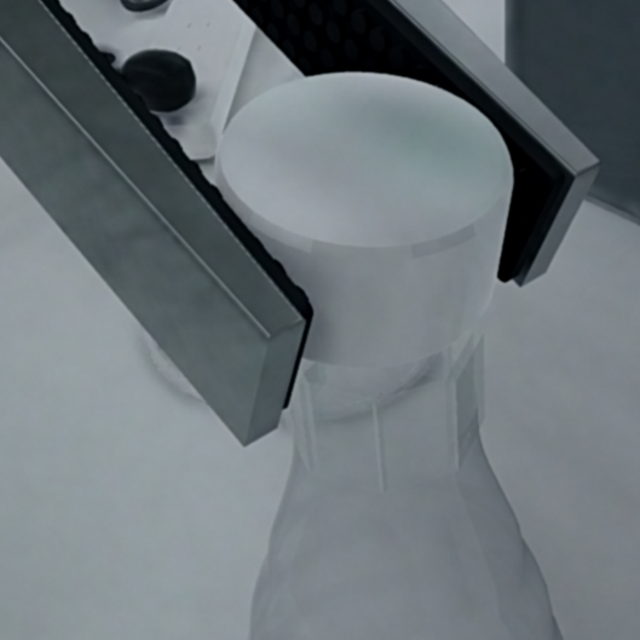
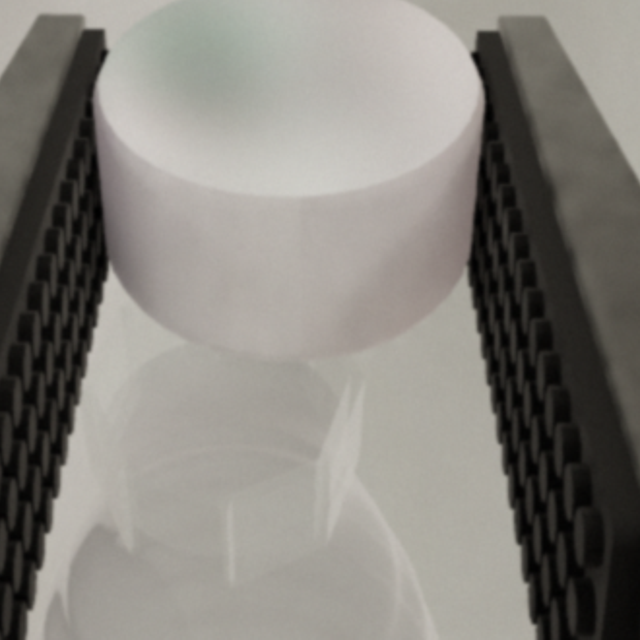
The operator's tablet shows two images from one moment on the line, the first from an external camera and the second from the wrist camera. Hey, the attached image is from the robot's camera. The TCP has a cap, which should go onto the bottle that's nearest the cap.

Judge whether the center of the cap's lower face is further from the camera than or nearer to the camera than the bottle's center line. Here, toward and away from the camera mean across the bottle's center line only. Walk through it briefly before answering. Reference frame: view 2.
View 2: lower end at [287, 243], bottle at [219, 383]
View 1: lower end at [355, 273], bottle at [377, 335]
Let g be the gap along the axis, d the offset away from view 2's camera, and s the offset to the right in view 2
s ≈ 6.5 mm
In view 2 it looks 12.6 mm out along the axis: 0.56 g + 0.83 d - 0.03 s = 12.6
In view 1 it looks 7.7 mm out along the axis: 0.78 g - 0.48 d - 0.39 s = 7.7
Solving: g = 16.0 mm, d = 4.6 mm
So: further
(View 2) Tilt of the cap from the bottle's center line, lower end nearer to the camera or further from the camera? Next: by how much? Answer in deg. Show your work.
If it were straight, the cap would be seen about 39° from end-on
It's seen about 50° from end-on
Its upper end leans 50 - 39 = 11° further from the camera, so its lower end points nearer to the camera
So: nearer, 11°
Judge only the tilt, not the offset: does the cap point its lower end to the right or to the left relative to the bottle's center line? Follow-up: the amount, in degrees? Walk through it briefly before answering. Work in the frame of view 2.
Lower end at [287, 243]
10 mm back along its center line: [287, 156]
If it were straight, that would be at [288, 170]
The difference has a component of 0.6 px to the left
At about 11.43 px/mm, that's 0.6 / 11.43 = 0.1 mm
Its upper end leans asin(0.1 / 10) = 1° that way, so its lower end points to the right
So: right, 1°
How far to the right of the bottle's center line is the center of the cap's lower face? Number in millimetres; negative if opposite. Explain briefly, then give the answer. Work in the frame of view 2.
Lower end at [287, 243], bottle at [219, 383]
Gap along the axis ≈ 15.9 mm
Pushed straight on, it lands at [285, 344]
Its miss has a component of 65.9 px to the right
Scale that way ≈ 10.16 px/mm
Offset = 65.9 / 10.16 = 6.5 mm
So: 6.5
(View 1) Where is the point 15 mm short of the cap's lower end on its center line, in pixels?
[362, 176]
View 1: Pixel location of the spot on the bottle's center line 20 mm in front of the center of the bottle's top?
[367, 209]
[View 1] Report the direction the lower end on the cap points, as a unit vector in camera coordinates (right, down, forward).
[-0.02, 0.76, 0.65]
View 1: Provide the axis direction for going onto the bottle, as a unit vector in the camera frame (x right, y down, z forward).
[0.10, 0.84, 0.54]
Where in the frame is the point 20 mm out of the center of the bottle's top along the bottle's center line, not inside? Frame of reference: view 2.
[215, 255]
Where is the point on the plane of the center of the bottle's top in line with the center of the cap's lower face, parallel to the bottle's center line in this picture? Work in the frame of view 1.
[364, 373]
